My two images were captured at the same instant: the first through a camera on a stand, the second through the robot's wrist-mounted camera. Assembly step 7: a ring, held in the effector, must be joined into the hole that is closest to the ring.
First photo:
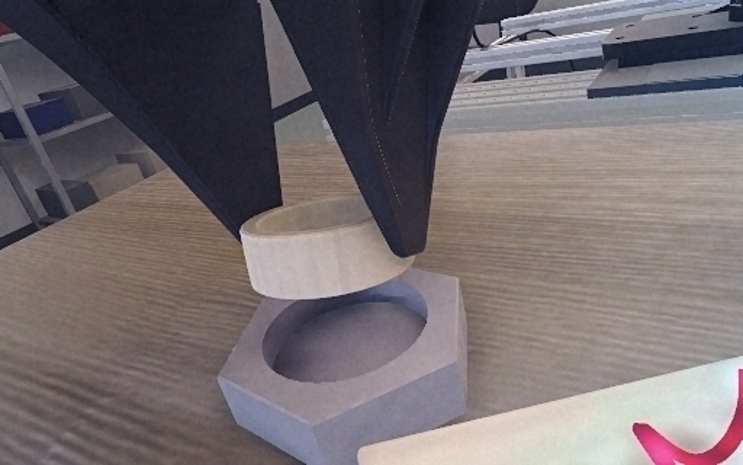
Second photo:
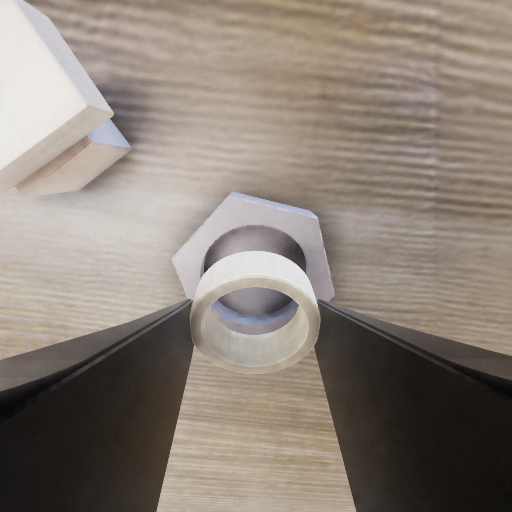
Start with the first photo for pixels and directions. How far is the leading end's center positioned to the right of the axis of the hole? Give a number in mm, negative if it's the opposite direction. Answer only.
2
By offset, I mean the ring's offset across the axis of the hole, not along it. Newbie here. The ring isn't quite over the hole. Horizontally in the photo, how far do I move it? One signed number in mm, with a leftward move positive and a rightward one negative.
+2 mm
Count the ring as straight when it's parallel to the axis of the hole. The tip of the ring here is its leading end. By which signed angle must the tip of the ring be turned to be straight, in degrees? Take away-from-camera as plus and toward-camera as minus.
+9°
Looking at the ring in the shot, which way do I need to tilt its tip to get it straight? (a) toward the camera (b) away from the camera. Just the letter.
b
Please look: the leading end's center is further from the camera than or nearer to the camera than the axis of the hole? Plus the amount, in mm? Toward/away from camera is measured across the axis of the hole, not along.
further, 2 mm
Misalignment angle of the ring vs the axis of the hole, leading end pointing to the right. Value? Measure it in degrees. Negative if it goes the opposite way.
-6
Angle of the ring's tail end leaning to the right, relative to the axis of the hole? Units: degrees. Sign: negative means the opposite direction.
6
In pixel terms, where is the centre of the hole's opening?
[344, 323]
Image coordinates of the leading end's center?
[333, 266]
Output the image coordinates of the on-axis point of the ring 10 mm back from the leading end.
[327, 229]
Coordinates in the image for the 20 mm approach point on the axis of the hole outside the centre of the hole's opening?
[324, 259]
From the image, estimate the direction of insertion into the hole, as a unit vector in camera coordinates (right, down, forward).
[0.22, 0.88, 0.42]
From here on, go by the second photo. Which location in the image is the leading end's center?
[254, 301]
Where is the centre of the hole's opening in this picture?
[255, 278]
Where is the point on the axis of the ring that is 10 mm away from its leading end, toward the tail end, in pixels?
[254, 320]
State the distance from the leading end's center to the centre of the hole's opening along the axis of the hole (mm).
16 mm
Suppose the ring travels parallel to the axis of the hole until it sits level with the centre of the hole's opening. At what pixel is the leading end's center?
[254, 283]
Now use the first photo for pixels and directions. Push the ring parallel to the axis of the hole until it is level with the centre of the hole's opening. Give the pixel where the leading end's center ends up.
[348, 318]
